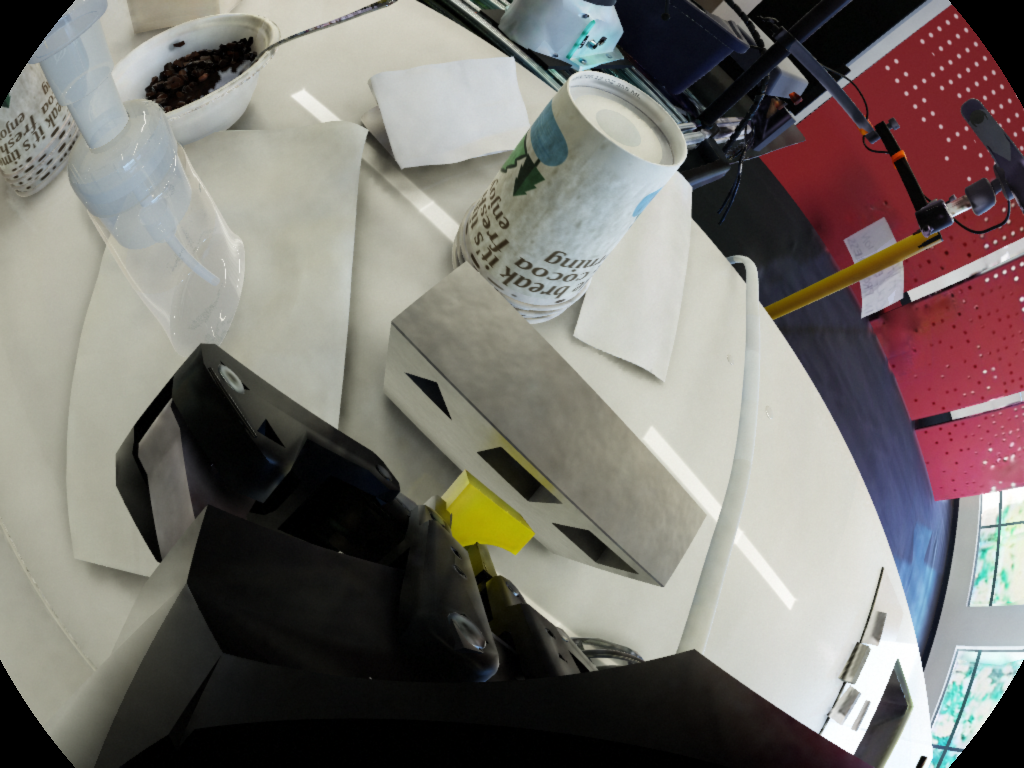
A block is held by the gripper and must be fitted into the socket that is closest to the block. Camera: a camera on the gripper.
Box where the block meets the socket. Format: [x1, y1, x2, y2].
[440, 410, 600, 570]
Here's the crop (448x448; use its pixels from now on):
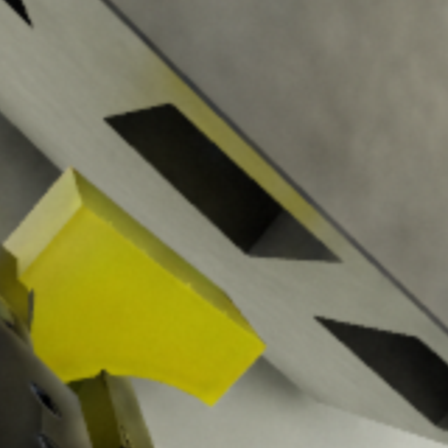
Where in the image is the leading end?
(163, 247)
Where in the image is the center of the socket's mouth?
(214, 186)
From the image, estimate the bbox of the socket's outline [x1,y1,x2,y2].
[102, 97, 346, 265]
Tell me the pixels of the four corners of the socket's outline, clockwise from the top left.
(102, 118), (171, 97), (346, 265), (246, 256)
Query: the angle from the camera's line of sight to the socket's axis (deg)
76°
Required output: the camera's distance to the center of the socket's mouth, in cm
15.1 cm
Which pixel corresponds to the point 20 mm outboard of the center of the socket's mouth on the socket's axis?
(116, 299)
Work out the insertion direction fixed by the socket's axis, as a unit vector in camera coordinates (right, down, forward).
[0.63, -0.66, 0.40]
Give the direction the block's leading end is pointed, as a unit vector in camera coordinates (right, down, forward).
[0.65, -0.75, 0.14]
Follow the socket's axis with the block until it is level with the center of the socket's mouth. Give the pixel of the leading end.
(212, 190)
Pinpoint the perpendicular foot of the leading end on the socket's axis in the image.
(164, 244)
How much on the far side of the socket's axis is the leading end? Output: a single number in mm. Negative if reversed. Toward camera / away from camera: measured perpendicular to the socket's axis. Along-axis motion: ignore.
2.0
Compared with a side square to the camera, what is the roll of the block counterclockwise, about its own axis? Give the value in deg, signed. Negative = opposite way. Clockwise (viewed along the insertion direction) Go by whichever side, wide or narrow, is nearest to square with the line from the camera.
-13
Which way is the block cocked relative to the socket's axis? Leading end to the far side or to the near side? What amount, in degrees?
near side, 16°
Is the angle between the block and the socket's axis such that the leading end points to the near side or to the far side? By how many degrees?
near side, 16°
